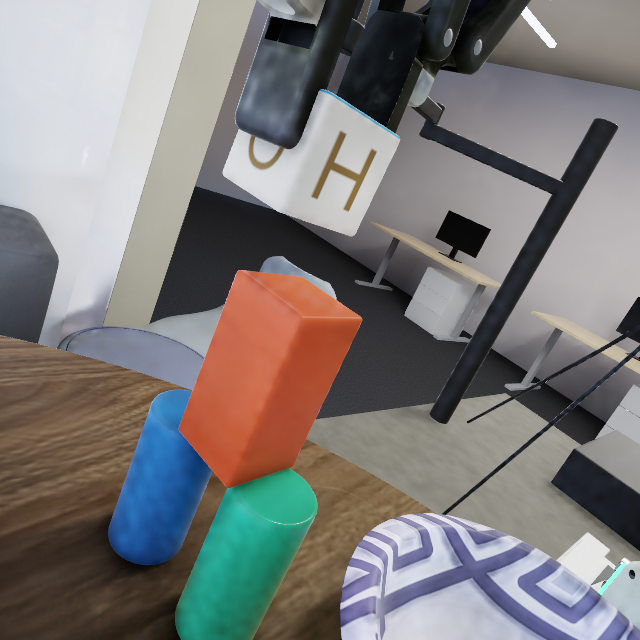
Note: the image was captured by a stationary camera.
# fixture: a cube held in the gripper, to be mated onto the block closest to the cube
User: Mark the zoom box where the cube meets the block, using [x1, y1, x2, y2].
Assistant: [60, 20, 440, 400]
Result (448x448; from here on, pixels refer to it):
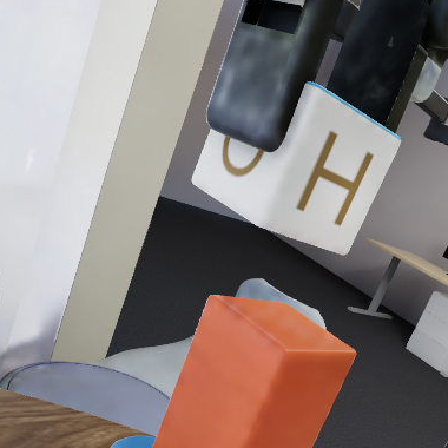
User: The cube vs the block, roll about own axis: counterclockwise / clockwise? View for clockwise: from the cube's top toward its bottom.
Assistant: clockwise
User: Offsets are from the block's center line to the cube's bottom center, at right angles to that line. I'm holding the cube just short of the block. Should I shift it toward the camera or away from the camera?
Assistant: I should shift it toward the camera.
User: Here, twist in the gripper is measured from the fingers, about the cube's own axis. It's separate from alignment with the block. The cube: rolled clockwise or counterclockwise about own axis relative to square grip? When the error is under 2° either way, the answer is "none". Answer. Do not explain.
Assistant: clockwise
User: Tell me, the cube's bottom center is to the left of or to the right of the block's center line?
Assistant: left
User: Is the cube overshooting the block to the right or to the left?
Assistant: left
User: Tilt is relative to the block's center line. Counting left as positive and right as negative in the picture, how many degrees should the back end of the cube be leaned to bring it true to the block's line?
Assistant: 1.9°
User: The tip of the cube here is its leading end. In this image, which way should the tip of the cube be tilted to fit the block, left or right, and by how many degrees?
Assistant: Right, 1.9 degrees
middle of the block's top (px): [285, 322]
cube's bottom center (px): [268, 220]
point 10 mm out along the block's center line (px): [300, 287]
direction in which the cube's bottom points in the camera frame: [-0.42, 0.86, 0.28]
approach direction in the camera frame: [-0.39, 0.87, 0.30]
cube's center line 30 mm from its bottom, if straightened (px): [316, 97]
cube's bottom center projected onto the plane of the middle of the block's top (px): [237, 299]
